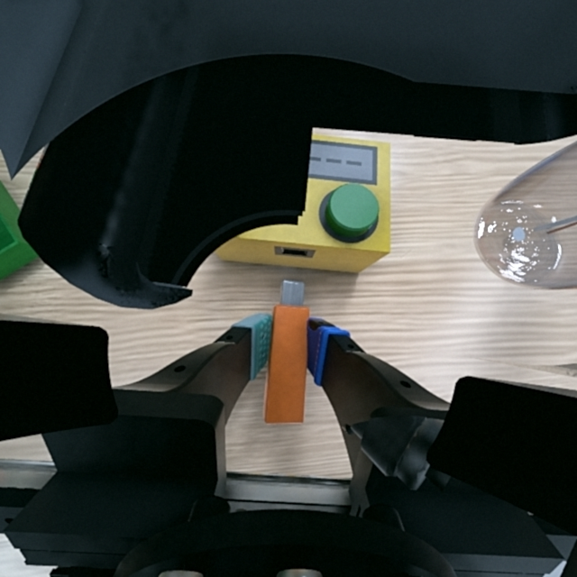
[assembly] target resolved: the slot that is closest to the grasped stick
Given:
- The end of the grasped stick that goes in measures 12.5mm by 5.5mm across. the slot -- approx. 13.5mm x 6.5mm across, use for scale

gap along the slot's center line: 19.0 mm
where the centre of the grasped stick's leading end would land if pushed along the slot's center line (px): (295, 249)
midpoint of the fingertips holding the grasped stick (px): (288, 325)
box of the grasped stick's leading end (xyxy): [281, 279, 304, 283]
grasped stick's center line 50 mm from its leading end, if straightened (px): (285, 374)
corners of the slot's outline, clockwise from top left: (282, 248), (307, 251), (305, 255), (282, 253)
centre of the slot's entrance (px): (294, 252)
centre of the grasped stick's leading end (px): (292, 281)
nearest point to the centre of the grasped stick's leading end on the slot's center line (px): (291, 283)
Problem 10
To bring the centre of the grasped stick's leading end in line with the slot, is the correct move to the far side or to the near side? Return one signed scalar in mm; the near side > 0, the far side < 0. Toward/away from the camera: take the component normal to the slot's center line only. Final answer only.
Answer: -4.5
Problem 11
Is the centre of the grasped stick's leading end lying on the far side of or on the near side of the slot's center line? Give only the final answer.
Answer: near side
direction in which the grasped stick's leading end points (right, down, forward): [0.07, -0.98, 0.18]
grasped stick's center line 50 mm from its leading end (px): (286, 374)
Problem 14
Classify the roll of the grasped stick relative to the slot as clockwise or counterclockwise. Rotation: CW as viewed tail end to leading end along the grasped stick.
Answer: clockwise
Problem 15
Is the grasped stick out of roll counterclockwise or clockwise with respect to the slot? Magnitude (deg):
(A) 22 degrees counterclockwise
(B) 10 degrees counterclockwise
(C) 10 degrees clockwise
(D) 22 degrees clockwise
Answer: C
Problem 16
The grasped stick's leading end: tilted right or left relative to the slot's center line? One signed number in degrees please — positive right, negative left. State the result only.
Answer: 0
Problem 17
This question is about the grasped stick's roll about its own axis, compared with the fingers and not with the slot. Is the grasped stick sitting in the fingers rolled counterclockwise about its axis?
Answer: no
